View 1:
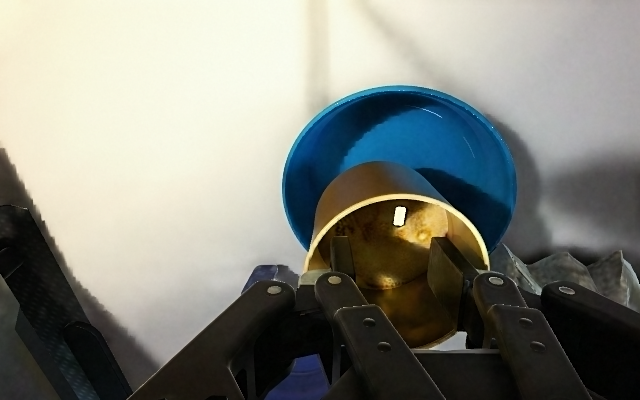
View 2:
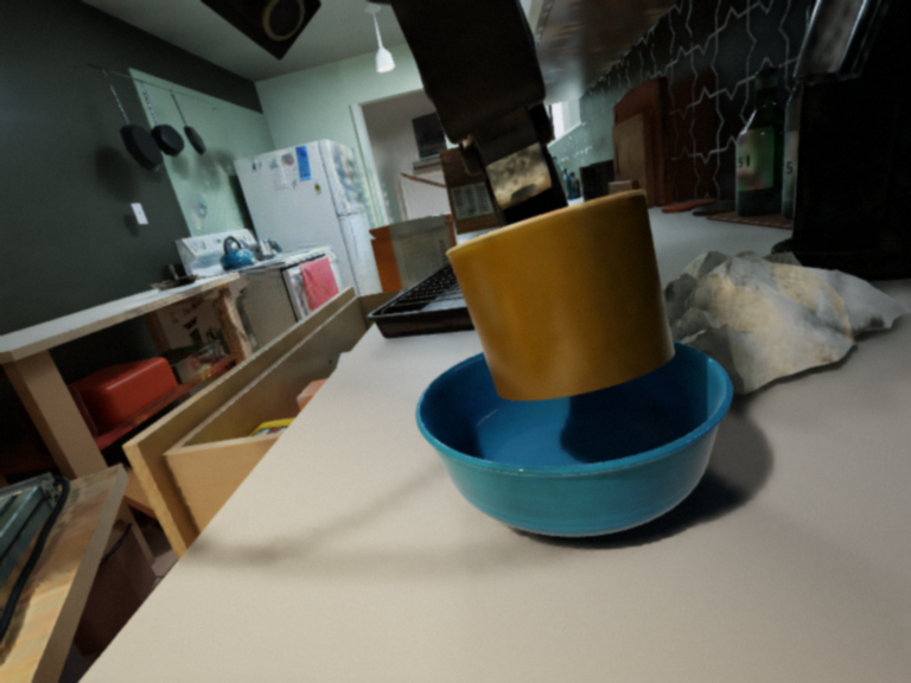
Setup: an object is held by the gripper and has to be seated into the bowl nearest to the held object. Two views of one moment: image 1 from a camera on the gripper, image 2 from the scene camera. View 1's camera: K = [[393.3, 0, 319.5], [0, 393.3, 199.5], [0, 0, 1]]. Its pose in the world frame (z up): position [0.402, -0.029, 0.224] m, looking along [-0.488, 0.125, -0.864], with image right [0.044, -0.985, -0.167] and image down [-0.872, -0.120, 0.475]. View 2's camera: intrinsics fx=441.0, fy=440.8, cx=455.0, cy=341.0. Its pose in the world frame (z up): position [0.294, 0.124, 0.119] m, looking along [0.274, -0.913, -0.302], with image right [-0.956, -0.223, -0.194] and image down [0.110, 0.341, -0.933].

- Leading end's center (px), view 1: [377, 222]
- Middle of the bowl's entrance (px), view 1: [392, 202]
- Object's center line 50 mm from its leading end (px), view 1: [393, 275]
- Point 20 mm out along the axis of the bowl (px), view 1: [392, 222]
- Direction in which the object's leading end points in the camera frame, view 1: [0.01, -0.37, 0.93]
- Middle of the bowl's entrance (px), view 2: [559, 381]
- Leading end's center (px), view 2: [580, 369]
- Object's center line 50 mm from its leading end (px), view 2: [546, 239]
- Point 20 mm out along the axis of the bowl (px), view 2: [552, 334]
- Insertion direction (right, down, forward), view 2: [0.19, 0.93, 0.30]
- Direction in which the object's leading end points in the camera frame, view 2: [0.28, 0.95, 0.12]
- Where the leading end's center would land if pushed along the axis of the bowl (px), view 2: [582, 386]
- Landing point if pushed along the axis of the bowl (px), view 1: [378, 215]

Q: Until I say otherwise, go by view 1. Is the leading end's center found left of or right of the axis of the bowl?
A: Left

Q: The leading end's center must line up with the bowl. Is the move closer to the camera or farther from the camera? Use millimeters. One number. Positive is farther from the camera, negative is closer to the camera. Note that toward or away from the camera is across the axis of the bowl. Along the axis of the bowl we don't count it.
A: -8.2

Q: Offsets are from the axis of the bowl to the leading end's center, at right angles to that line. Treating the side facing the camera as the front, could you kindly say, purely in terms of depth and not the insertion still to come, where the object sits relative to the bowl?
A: Behind it

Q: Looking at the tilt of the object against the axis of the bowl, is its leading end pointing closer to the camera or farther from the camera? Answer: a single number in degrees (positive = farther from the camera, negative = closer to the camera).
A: 7

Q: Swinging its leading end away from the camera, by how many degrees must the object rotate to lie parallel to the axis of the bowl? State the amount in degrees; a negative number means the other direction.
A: -7

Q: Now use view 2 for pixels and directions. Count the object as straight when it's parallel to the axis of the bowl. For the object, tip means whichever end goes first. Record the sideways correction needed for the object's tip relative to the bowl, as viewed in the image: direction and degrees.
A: Left, 7°

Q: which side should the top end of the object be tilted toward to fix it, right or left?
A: right
